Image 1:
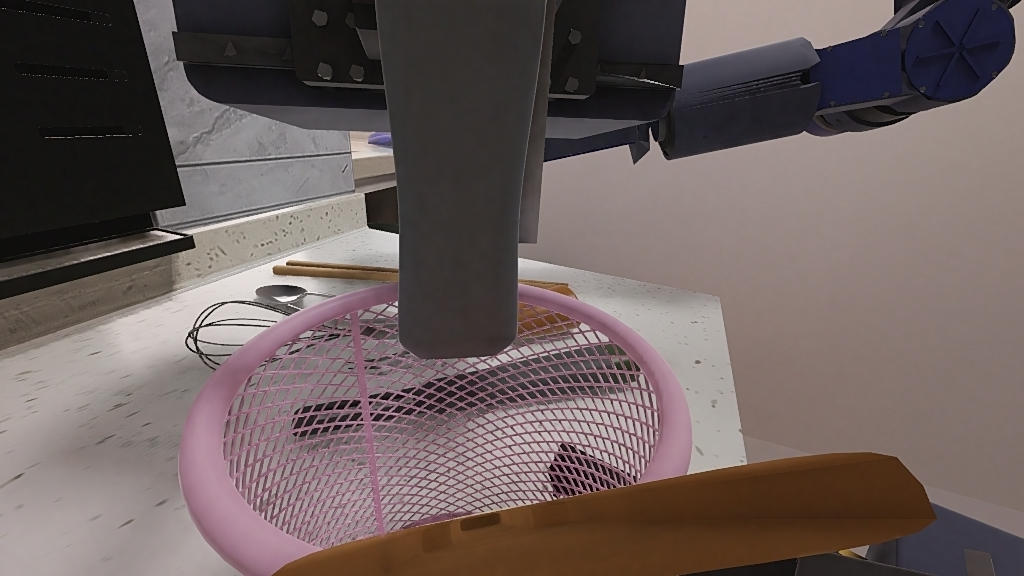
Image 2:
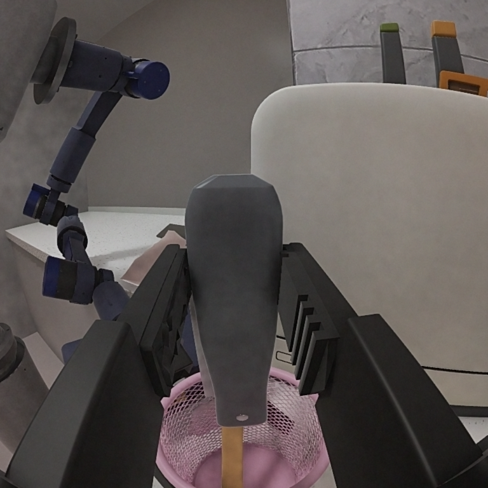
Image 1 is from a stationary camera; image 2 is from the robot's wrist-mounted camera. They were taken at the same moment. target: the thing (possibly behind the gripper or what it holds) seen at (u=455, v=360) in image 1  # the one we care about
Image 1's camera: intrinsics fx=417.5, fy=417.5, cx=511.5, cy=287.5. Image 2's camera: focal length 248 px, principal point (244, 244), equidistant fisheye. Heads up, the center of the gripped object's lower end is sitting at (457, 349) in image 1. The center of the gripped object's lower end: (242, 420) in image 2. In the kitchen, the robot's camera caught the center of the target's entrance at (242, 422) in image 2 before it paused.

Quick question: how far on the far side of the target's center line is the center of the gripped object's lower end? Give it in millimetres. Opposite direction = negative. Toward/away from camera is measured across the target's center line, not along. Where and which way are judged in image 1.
0.5
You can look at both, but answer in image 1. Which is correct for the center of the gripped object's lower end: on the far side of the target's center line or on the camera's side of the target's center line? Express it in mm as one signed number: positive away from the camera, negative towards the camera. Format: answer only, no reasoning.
0.5
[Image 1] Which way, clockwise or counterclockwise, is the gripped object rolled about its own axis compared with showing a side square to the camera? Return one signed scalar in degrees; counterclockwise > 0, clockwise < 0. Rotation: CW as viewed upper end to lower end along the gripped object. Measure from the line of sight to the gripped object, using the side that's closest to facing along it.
3.9
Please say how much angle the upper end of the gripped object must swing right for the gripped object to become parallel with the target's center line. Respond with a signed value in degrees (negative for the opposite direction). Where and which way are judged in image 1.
-0.5
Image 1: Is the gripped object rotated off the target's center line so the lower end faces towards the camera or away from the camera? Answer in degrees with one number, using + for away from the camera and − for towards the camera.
-2.7
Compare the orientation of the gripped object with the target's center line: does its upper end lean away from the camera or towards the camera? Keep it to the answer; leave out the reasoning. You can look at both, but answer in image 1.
away
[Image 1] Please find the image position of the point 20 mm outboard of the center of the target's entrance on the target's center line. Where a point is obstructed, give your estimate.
(455, 262)
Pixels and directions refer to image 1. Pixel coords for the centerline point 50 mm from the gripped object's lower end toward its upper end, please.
(461, 55)
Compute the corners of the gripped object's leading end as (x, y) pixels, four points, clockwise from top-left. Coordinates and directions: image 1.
(408, 340), (502, 337), (509, 358), (406, 362)
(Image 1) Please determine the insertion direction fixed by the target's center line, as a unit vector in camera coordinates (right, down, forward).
[-0.05, 0.92, 0.40]
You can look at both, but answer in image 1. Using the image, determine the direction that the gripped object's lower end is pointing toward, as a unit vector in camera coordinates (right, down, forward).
[-0.06, 0.93, 0.35]
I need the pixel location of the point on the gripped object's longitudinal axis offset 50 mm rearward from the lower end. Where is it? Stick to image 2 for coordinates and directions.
(238, 341)
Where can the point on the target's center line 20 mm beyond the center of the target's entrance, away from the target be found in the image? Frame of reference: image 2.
(242, 396)
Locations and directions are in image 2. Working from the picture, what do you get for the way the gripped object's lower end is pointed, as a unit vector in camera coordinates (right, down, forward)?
[0.02, 0.95, 0.31]
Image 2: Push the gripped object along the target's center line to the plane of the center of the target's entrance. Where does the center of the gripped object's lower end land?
(242, 423)
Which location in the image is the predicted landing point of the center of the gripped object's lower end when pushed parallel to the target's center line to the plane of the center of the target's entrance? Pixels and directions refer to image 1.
(457, 358)
